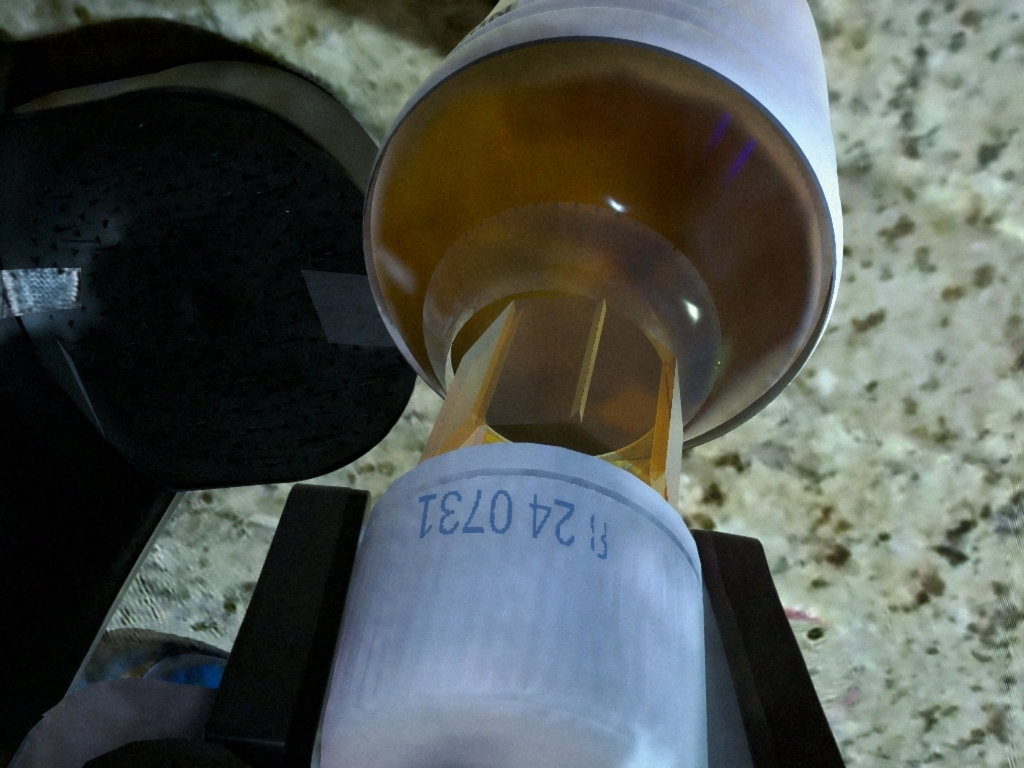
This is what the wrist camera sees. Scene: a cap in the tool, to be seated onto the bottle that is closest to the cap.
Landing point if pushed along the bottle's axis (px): [542, 518]

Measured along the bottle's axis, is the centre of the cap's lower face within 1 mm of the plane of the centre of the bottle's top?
No
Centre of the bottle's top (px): [542, 517]
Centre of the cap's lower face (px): [529, 569]
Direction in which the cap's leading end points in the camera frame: [0.11, -0.62, 0.78]
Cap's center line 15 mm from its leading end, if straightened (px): [498, 694]

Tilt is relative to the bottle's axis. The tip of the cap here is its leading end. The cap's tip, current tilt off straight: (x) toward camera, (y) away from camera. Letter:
x

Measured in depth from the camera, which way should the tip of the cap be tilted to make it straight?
Away from the camera

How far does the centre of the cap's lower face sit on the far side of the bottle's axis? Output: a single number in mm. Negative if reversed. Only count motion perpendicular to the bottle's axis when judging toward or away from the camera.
+0.1
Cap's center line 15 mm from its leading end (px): [511, 711]
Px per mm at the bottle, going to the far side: 8.2

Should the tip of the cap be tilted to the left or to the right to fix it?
The tip should be tilted to the right.

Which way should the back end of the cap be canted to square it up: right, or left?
It should be canted left.
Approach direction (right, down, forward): [0.18, -0.51, 0.84]
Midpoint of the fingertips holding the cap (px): [511, 590]
